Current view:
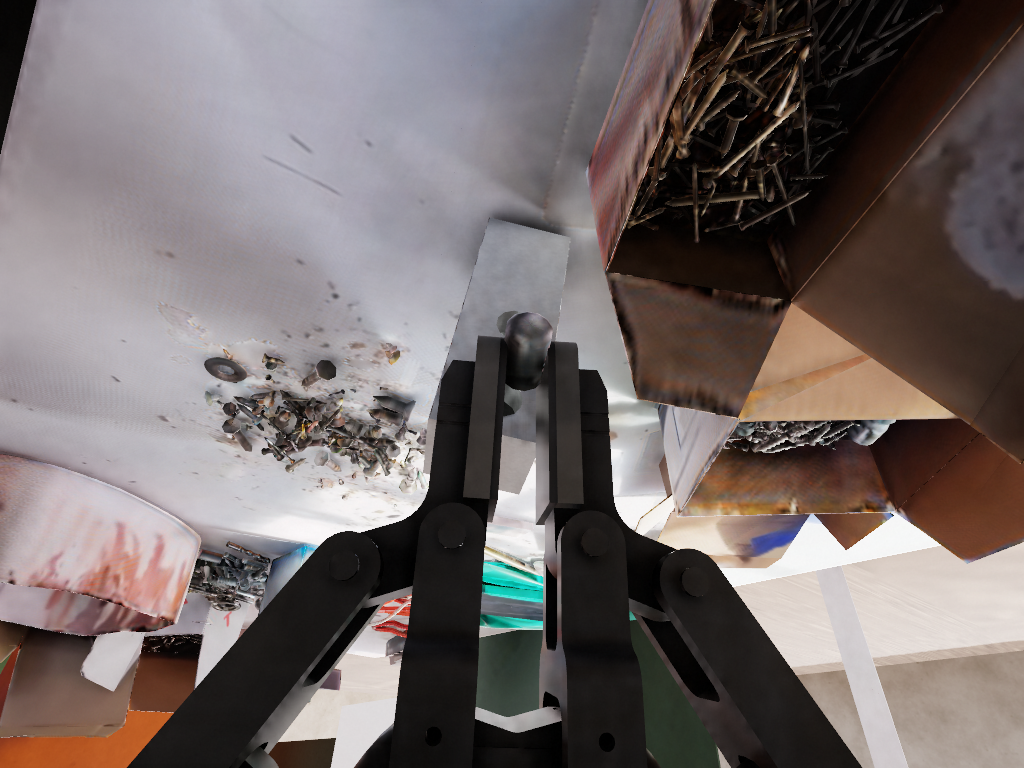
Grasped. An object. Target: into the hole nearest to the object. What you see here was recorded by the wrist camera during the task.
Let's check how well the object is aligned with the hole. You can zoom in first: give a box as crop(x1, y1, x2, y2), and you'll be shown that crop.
crop(330, 280, 600, 550)
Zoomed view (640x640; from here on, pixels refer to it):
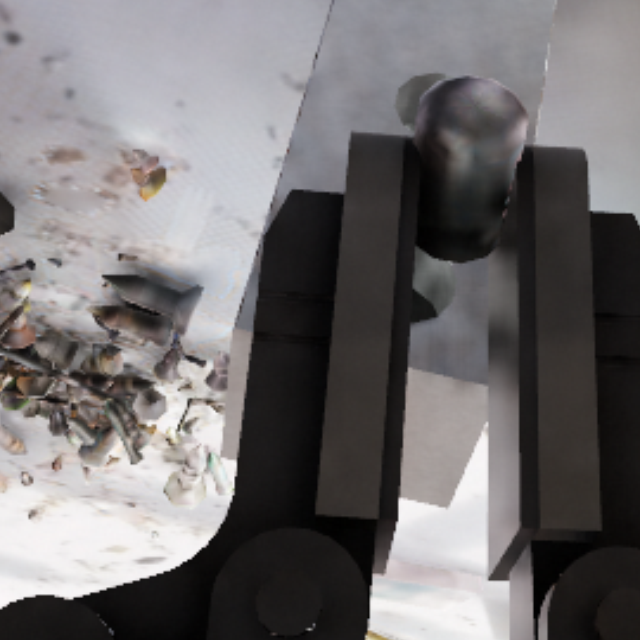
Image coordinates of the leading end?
(455, 221)
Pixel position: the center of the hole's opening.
(405, 278)
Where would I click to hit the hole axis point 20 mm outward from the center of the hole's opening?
(434, 175)
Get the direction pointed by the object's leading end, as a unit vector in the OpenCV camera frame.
[-0.08, 0.58, 0.81]
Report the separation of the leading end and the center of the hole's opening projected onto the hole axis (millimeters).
25 mm
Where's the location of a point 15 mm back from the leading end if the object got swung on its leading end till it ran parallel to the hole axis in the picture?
(486, 123)
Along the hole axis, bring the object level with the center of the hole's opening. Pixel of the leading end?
(414, 350)
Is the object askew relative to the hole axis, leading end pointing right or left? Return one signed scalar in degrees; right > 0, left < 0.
+5
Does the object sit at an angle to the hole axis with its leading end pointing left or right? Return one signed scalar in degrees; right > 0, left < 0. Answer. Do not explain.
+5
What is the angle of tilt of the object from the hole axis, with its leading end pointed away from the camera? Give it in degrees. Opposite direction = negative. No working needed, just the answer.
+1
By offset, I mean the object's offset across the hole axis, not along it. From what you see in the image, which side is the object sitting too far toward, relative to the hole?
The right
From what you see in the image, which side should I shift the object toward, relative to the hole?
The left
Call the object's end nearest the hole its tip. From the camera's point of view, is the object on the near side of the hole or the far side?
The near side.
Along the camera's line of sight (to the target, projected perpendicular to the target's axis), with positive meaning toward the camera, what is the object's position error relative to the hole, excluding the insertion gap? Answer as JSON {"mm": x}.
{"mm": 9}
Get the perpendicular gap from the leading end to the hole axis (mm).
10 mm
